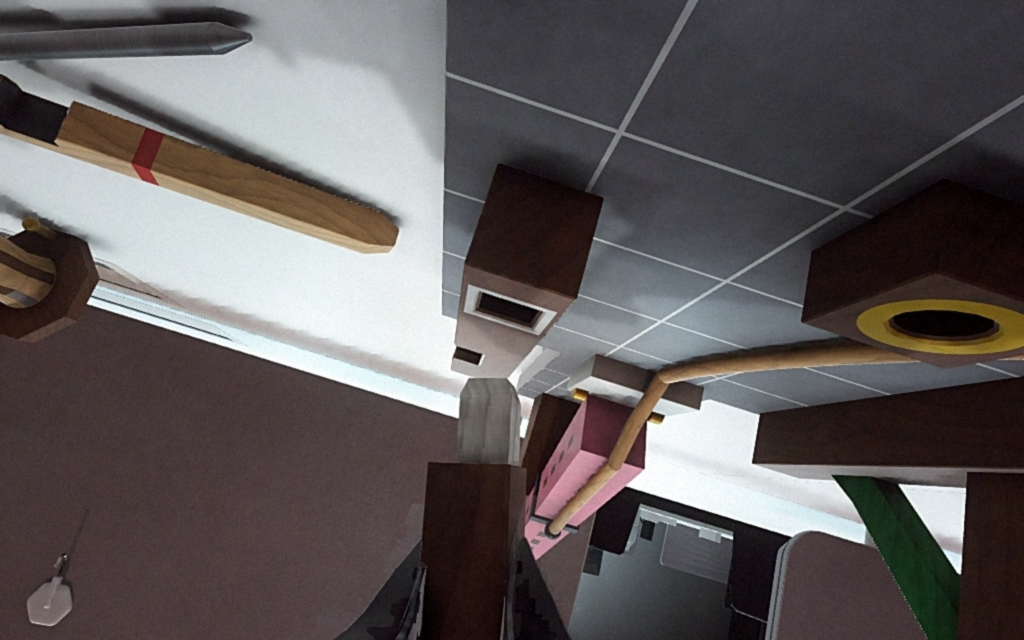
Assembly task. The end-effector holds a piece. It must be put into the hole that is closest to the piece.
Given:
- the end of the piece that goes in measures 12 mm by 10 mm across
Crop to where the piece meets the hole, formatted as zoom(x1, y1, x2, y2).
zoom(340, 260, 710, 630)
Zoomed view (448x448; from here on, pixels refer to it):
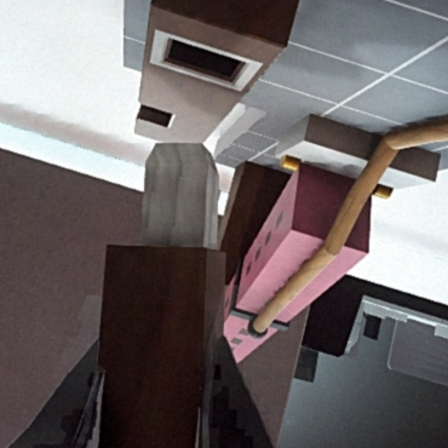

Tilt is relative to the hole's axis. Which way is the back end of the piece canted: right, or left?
It's canted right.

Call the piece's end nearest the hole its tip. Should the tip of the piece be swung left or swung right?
It should be swung right.

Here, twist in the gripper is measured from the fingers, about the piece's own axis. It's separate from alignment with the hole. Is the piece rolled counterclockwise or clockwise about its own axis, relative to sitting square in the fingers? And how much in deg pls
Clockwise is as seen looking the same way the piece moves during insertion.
Counterclockwise, 8°

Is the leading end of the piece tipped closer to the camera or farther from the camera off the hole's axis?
Farther

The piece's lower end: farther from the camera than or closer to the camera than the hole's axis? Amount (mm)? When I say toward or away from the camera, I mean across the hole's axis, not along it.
Farther, 12.7 mm

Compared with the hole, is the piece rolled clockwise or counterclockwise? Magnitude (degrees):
Counterclockwise, 17°

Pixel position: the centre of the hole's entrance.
[201, 63]

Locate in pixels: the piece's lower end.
[184, 148]

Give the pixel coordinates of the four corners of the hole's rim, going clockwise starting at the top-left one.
[169, 38], [245, 63], [230, 84], [163, 62]

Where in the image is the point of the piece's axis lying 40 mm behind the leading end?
[171, 416]

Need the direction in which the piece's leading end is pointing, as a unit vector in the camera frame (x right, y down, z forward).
[0.04, -0.96, 0.28]

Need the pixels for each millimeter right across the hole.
6.6

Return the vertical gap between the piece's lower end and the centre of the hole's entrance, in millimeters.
11.2 mm

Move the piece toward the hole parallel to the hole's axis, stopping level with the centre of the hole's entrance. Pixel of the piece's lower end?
[203, 85]
